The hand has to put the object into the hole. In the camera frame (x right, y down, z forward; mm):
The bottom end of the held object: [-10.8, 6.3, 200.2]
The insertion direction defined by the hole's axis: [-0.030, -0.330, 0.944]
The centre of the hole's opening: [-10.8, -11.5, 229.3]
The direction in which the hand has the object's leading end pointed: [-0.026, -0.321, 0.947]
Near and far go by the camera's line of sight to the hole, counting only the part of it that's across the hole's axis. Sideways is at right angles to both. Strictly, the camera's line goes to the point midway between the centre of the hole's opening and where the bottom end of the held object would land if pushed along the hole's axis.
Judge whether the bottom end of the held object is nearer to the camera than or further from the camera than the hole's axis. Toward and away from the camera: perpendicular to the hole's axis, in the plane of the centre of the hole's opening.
further
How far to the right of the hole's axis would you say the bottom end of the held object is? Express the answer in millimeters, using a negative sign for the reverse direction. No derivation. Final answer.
-0.4
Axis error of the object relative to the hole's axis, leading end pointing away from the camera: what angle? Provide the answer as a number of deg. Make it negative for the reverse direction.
+1
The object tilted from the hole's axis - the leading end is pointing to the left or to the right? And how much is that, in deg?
0 degrees
